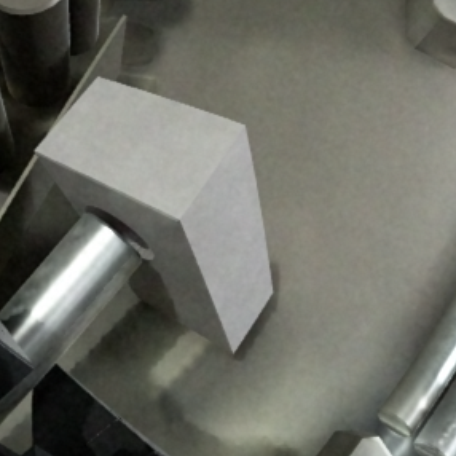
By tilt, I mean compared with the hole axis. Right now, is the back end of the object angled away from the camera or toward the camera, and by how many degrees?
Away from the camera, 8 degrees
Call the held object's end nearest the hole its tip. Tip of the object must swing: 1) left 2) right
1
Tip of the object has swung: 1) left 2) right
2
